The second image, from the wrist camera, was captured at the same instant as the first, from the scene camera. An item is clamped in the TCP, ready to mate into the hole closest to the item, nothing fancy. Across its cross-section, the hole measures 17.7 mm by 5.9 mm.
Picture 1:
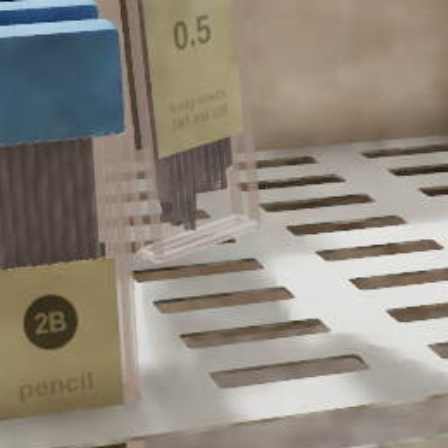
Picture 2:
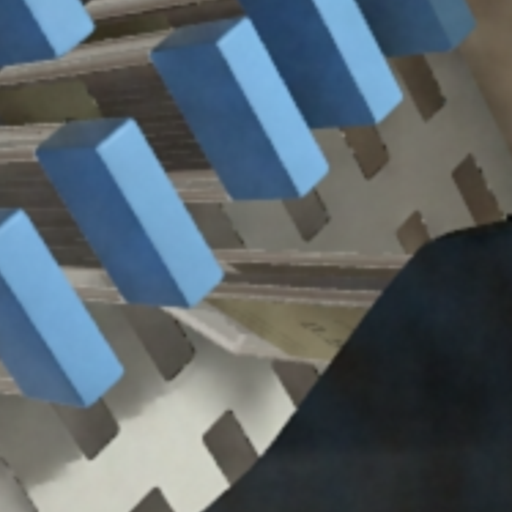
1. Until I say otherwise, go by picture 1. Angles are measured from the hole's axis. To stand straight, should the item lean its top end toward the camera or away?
away
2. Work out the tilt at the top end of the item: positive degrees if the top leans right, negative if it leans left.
-3°
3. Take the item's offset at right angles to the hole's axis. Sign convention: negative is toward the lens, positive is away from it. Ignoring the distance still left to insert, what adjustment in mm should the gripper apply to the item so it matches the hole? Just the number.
-4.4
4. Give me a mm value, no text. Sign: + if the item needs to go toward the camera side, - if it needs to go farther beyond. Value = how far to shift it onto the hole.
4.4
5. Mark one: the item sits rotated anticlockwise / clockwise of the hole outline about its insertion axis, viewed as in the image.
anticlockwise
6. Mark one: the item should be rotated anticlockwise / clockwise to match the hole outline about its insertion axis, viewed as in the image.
clockwise
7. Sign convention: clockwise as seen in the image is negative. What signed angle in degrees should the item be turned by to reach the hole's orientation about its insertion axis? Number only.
-23
